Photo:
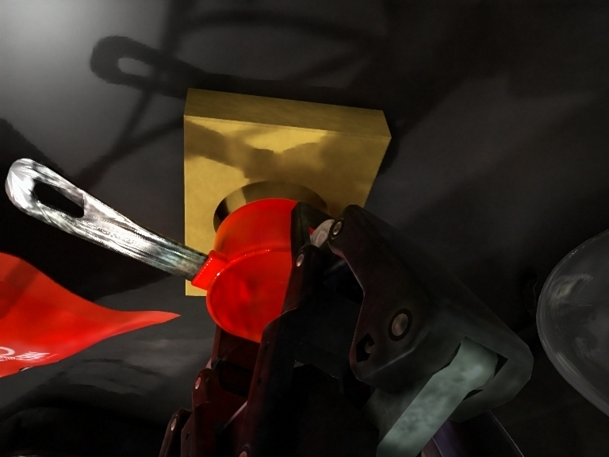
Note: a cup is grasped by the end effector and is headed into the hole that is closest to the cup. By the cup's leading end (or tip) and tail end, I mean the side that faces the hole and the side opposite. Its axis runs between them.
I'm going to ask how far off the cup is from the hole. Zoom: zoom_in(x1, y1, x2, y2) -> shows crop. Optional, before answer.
zoom_in(170, 140, 380, 350)
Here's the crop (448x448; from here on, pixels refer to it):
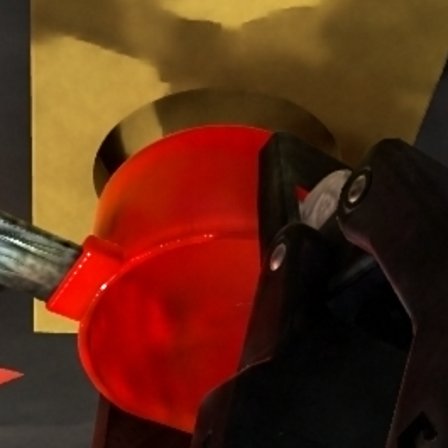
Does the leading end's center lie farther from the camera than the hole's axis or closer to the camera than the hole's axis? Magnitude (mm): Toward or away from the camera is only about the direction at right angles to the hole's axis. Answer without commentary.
Farther, 0.2 mm
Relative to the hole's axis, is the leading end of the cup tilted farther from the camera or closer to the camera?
Farther
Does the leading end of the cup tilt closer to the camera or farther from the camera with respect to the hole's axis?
Farther
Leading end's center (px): [221, 220]
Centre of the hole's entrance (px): [219, 179]
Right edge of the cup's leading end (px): [341, 214]
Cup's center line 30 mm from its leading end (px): [227, 327]
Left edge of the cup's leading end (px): [100, 226]
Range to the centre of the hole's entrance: 20.8 cm
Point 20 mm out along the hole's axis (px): [222, 253]
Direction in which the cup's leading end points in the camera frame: [-0.09, -0.62, 0.78]
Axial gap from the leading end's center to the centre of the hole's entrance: 11.2 mm
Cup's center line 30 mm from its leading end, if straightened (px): [227, 345]
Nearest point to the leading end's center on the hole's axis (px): [221, 219]
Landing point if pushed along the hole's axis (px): [219, 179]
